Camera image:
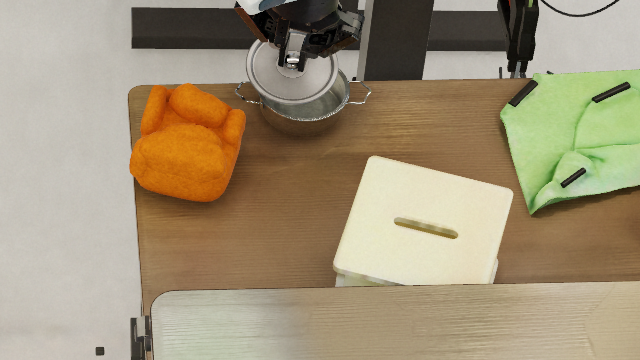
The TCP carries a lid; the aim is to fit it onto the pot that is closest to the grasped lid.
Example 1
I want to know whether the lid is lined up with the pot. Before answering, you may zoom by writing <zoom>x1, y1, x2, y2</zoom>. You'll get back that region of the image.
<zoom>180, 0, 390, 210</zoom>
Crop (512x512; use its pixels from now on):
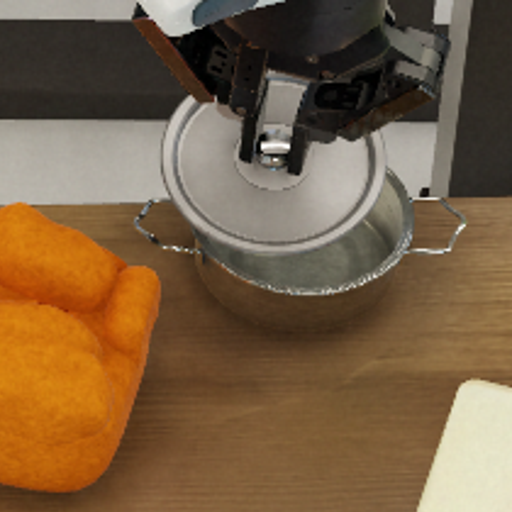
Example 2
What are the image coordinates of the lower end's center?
(270, 166)
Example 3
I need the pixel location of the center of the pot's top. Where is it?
(301, 211)
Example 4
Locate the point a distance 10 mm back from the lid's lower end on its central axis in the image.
(271, 154)
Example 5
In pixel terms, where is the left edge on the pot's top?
(187, 199)
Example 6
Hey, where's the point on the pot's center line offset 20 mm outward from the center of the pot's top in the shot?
(305, 179)
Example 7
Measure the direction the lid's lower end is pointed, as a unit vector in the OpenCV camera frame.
[-0.05, 0.50, 0.87]
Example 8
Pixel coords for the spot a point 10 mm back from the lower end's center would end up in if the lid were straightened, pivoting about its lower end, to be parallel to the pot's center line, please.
(272, 150)
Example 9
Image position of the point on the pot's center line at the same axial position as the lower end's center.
(304, 185)
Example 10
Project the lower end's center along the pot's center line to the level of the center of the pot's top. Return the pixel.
(267, 193)
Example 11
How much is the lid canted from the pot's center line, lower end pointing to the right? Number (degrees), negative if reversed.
0.7
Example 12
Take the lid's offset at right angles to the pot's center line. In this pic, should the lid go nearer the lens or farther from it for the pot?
Nearer
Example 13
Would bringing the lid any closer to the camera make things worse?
No
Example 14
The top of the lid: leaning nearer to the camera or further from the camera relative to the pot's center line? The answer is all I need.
nearer
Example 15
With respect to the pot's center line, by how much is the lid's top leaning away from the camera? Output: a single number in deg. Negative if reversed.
-12.6
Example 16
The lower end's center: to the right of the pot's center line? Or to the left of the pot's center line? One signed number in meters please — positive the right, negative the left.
-0.0155
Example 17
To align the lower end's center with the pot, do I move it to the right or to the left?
right
